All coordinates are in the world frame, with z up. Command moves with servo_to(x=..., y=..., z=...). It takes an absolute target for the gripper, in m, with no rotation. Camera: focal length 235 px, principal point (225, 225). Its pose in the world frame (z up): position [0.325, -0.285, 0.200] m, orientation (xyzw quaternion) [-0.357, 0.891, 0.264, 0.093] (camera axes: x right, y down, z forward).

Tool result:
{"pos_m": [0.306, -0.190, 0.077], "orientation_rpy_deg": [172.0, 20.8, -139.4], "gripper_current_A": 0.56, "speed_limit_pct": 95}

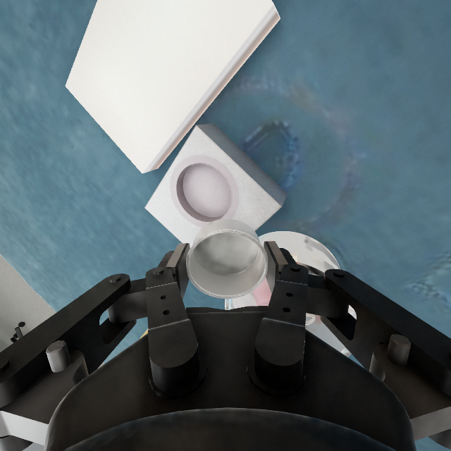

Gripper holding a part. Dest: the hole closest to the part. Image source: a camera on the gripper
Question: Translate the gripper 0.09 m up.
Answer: servo_to(x=0.306, y=-0.190, z=0.167)
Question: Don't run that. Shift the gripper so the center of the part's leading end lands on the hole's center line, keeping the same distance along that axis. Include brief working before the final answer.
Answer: Now at [0.306, -0.190, 0.077]
Move by [0.042, 0.001, 0.000]
x: 0.306 + 0.042 = 0.348
y: -0.190 + 0.001 = -0.189
z: 0.077 + 0.000 = 0.077
Answer: servo_to(x=0.348, y=-0.189, z=0.077)
